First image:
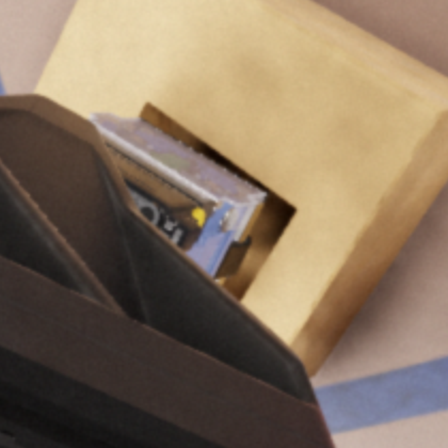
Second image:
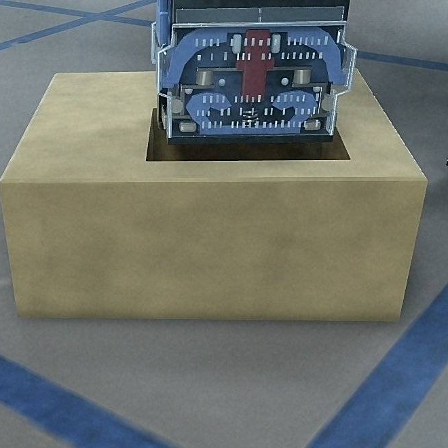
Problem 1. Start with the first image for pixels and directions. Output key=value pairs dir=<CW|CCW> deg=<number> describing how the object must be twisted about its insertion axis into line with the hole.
dir=CW deg=4.9

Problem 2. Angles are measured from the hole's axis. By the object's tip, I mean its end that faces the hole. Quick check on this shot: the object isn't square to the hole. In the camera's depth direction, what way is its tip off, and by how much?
Away from the camera, 2.9°

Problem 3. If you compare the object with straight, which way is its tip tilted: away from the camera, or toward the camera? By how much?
Away from the camera, 2.9 degrees

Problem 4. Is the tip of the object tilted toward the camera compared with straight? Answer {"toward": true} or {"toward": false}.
{"toward": false}
